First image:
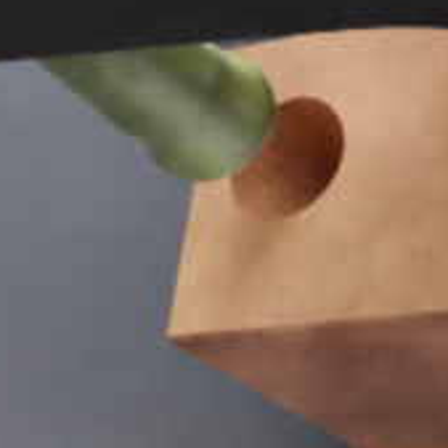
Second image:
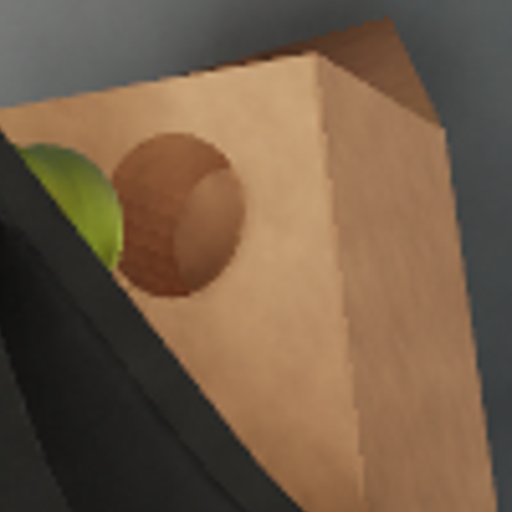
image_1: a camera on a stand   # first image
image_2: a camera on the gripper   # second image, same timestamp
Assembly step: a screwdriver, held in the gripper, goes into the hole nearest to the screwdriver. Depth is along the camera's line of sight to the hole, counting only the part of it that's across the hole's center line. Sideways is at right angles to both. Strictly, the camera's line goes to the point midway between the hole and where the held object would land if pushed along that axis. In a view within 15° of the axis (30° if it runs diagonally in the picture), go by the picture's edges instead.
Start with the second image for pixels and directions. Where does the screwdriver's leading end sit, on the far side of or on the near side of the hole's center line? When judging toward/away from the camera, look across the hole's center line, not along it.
Far side
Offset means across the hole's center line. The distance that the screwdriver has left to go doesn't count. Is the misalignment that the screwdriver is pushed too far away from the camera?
Yes
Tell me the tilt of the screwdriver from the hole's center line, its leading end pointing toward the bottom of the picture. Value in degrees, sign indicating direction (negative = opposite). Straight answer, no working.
-2
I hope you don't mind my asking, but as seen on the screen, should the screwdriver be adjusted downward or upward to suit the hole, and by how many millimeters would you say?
Upward, 4 mm
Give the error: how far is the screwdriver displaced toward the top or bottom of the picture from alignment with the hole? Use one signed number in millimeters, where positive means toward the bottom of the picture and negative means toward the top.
+4 mm
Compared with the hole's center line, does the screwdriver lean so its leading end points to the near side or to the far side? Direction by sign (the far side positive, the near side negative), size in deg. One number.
0
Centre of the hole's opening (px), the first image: (286, 160)
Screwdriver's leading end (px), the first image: (227, 129)
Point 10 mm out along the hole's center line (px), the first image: (216, 108)
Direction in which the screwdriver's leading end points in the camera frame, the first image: [0.54, 0.28, 0.80]
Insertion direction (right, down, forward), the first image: [0.57, 0.28, 0.77]
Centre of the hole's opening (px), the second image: (171, 214)
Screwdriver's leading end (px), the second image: (63, 234)
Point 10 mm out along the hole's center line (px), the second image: (110, 190)
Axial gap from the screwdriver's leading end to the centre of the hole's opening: 12 mm
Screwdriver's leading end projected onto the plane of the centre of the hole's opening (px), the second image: (136, 259)
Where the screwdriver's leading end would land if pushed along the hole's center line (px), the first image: (308, 189)
